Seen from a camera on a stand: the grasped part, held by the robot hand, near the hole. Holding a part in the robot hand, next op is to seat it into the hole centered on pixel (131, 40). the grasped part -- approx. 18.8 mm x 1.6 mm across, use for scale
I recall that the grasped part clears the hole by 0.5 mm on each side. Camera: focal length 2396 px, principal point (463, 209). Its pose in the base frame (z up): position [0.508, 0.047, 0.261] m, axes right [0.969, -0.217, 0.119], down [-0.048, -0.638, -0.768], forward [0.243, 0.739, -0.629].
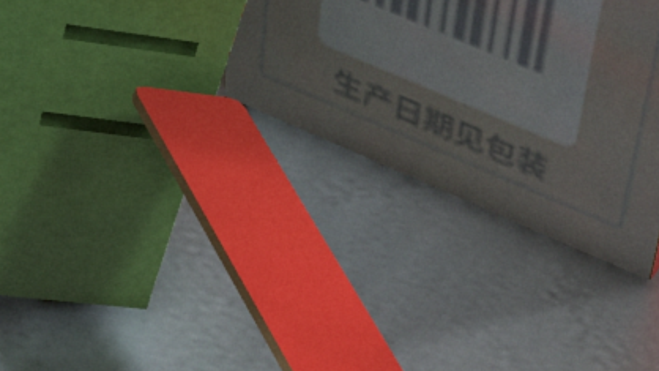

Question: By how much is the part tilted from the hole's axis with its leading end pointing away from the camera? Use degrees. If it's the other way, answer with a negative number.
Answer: -8
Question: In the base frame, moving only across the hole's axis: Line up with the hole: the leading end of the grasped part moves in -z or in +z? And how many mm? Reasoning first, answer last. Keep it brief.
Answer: Move right ≈ -6.0 mm, along [0.98, 0.00, 0.20]
Move away from the camera ≈ -6.0 mm, along [0.20, 0.00, -0.98]
z: -6.0 × 0.2 + -6.0 × -0.98 = 4.7 mm
So: +z, 4.7 mm
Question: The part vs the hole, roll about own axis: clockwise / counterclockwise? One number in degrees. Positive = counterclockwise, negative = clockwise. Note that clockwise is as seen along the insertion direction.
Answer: -11
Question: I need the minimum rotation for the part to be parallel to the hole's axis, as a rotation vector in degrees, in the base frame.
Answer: [-5, 0, -15]
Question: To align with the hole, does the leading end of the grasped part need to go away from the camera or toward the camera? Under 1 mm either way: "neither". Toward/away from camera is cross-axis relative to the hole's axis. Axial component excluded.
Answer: Toward
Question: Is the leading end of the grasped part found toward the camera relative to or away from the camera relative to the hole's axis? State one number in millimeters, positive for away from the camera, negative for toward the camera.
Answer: +6.0
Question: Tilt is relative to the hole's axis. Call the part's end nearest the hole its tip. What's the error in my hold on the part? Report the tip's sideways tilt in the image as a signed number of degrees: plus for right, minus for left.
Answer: -13°
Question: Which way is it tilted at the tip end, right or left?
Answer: left
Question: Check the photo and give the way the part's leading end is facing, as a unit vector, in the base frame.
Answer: [-0.25, 0.96, 0.09]
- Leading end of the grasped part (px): (184, 96)
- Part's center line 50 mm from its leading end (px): (324, 337)
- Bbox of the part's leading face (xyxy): [128, 85, 239, 107]
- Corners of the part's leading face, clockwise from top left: (133, 85), (239, 98), (234, 107), (128, 93)
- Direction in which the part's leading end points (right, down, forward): [-0.44, -0.67, 0.60]
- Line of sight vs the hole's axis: 36°
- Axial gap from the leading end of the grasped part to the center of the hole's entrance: 7.7 mm
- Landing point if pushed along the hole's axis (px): (177, 64)
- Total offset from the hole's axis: 8.5 mm
